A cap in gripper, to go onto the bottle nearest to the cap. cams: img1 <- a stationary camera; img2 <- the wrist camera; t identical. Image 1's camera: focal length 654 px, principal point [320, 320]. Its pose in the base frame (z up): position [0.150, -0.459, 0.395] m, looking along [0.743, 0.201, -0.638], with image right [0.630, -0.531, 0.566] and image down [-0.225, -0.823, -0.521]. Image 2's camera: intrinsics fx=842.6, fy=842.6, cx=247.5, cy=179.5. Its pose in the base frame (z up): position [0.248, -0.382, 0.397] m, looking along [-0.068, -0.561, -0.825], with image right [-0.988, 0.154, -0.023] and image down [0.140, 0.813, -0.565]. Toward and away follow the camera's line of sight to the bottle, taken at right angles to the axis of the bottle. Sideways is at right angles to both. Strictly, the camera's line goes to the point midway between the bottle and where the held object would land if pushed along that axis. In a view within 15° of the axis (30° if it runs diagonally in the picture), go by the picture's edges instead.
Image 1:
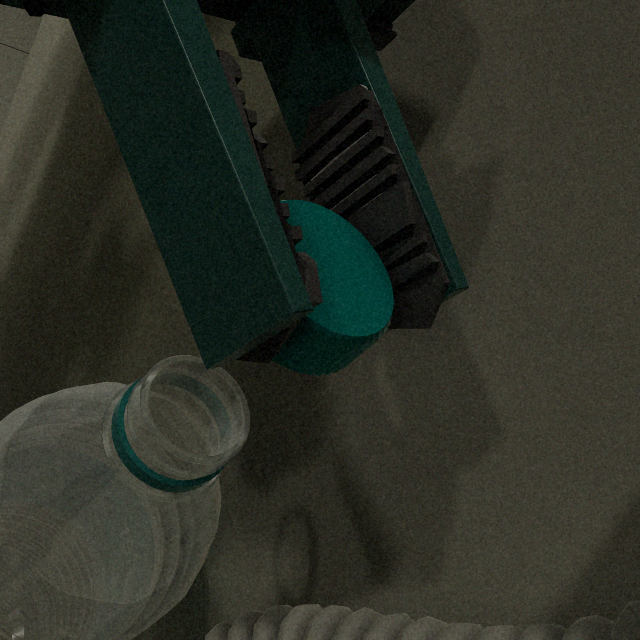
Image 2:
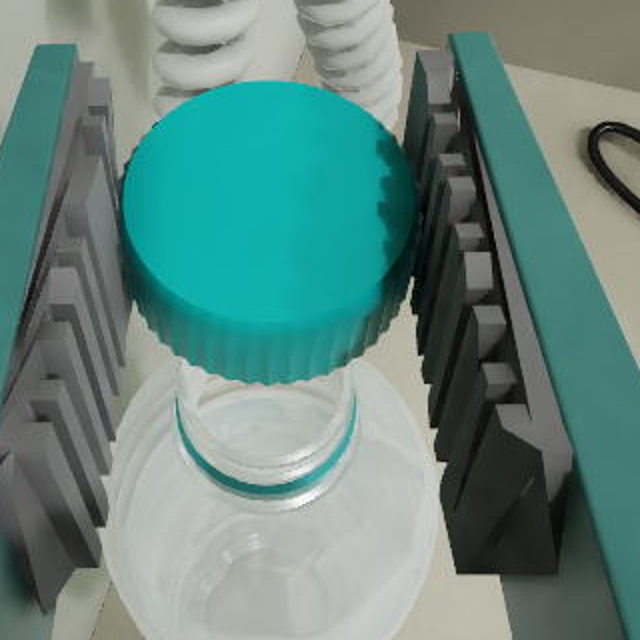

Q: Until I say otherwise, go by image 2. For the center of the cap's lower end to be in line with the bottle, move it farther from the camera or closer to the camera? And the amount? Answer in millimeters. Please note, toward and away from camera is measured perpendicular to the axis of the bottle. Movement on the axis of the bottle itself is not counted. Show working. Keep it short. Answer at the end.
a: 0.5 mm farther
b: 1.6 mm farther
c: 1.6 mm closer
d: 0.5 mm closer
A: Image 2: leading end at [268, 249], bottle at [265, 375]
Image 1: leading end at [293, 300], bottle at [199, 405]
Let g be the gap along the axis, d the offset away from image 2's camera, and s the offset to the right in image 2
s ≈ 0.6 mm
In image 2 it looks 13.8 mm out along the axis: 0.36 g + 0.93 d - 0.01 s = 13.8
In image 1 it looks 26.1 mm out along the axis: 0.61 g - 0.36 d - 0.71 s = 26.1
Solving: g = 42.5 mm, d = -1.6 mm
So: b
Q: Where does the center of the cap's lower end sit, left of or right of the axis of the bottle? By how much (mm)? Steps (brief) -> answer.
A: Leading end at [268, 249], bottle at [265, 375]
Gap along the axis ≈ 42.3 mm
Pushed straight on, it lands at [269, 386]
Its miss has a component of 3.6 px right
Scale that way ≈ 6.49 px/mm
Offset = 3.6 / 6.49 = 0.6 mm
So: 0.6 mm right
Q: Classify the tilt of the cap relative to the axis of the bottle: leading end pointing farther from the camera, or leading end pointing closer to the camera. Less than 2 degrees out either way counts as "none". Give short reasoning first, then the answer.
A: If it were straight, the cap would be seen about 30° from end-on
It's seen about 30° from end-on
Its rear end leans 30 - 30 = 0°
So: none
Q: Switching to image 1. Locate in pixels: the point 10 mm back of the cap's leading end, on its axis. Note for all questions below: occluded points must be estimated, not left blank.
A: [323, 271]
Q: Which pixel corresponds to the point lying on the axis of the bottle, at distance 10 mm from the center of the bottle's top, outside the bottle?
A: [219, 386]
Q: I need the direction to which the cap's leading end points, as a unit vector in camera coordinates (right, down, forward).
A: [-0.57, 0.51, 0.64]
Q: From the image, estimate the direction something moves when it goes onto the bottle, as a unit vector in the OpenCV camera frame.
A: [-0.57, 0.52, 0.64]
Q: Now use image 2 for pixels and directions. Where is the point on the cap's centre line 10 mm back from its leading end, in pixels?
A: [268, 200]
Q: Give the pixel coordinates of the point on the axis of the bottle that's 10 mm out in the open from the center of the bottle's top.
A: [264, 349]
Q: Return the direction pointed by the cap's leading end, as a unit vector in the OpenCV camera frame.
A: [0.02, 0.57, 0.82]
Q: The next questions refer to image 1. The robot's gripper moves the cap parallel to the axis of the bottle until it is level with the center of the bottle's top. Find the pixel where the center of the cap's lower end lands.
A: [194, 399]
